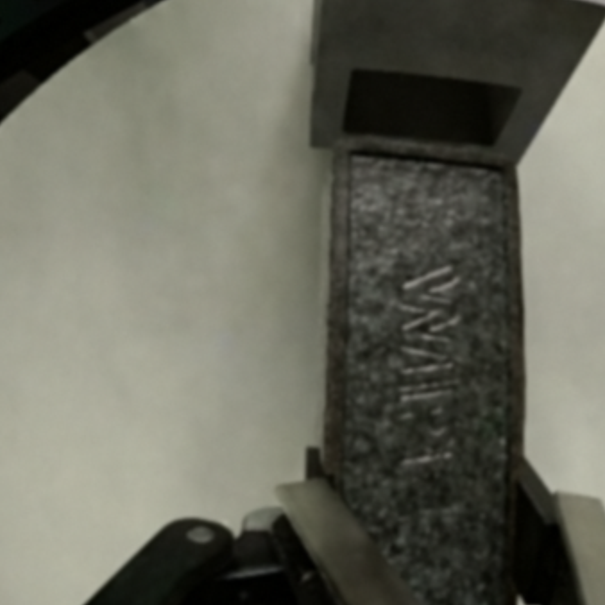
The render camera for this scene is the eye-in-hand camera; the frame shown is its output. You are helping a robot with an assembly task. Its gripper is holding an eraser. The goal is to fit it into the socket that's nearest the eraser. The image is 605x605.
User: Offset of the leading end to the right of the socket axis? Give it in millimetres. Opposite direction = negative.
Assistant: -5

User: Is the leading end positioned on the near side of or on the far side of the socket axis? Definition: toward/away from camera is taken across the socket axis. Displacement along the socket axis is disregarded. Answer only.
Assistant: Near side

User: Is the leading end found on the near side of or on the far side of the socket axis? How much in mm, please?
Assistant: Near side, 8 mm

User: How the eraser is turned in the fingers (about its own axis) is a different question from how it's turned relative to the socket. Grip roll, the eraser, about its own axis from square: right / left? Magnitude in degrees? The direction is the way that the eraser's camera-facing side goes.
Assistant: Right, 2°

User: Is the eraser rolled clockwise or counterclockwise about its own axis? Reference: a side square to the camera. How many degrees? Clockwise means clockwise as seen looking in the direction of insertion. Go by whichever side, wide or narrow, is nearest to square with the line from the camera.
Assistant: Clockwise, 13°

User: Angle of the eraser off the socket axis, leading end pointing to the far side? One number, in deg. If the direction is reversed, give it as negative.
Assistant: -5

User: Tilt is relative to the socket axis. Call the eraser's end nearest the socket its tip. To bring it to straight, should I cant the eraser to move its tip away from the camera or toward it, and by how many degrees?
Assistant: Tip away from the camera, 5°

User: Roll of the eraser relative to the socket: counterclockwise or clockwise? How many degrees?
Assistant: Clockwise, 1°

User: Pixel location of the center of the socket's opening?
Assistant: [428, 109]

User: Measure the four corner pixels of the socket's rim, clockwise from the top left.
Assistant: [351, 68], [524, 88], [493, 147], [341, 132]

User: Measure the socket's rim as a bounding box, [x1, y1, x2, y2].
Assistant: [341, 68, 524, 147]

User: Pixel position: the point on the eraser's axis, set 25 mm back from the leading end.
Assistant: [416, 252]

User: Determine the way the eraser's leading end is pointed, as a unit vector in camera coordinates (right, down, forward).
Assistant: [0.03, -1.00, 0.04]

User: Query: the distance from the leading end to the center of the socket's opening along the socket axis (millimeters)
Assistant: 27 mm

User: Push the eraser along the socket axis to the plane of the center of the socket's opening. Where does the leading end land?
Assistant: [411, 93]

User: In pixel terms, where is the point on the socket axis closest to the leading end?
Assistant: [433, 184]
